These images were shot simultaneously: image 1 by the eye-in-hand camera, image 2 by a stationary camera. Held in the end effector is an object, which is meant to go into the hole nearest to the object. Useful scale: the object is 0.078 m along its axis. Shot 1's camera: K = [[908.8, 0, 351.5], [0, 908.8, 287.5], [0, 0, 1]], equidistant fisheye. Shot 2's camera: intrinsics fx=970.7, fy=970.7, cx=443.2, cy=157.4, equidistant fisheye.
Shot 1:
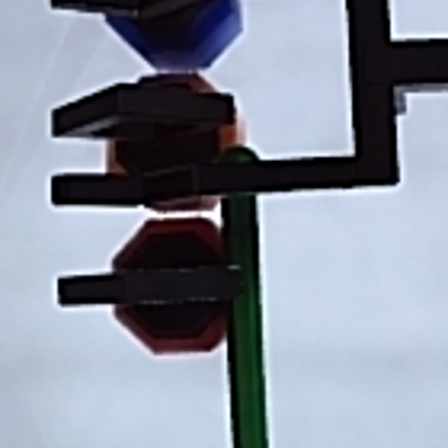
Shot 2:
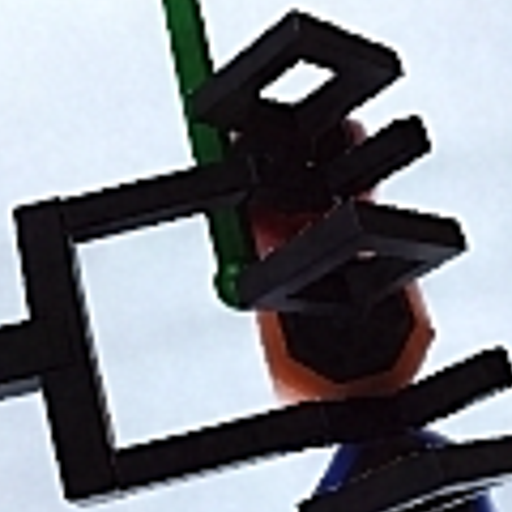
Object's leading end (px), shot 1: (237, 145)
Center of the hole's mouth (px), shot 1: (142, 129)
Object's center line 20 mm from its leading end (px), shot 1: (244, 324)
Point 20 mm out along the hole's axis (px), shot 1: (151, 329)
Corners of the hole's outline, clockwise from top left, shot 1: (84, 134), (128, 119), (200, 125), (153, 138)
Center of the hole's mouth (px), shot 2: (346, 247)
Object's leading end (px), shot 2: (249, 308)
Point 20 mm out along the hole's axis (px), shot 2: (285, 46)
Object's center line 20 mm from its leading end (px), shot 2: (206, 125)
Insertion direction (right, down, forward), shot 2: [0.32, 0.86, -0.41]
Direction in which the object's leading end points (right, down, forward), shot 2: [0.31, 0.83, -0.47]
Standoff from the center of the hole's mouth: 0.6 mm
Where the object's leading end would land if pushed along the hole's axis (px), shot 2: (251, 315)
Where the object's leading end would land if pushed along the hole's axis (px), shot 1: (237, 139)
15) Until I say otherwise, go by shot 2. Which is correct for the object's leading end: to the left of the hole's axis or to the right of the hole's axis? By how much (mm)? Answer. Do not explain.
9.3 mm left
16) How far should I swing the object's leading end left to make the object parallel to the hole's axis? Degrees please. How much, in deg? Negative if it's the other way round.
-1
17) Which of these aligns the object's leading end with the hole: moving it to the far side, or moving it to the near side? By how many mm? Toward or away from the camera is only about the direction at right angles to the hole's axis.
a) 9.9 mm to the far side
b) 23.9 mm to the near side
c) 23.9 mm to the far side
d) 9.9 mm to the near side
d
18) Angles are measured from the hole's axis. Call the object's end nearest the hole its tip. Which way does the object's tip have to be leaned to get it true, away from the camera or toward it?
Away
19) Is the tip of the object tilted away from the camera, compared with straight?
No
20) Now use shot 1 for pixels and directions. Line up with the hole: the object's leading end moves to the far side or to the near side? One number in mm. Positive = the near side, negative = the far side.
9.1
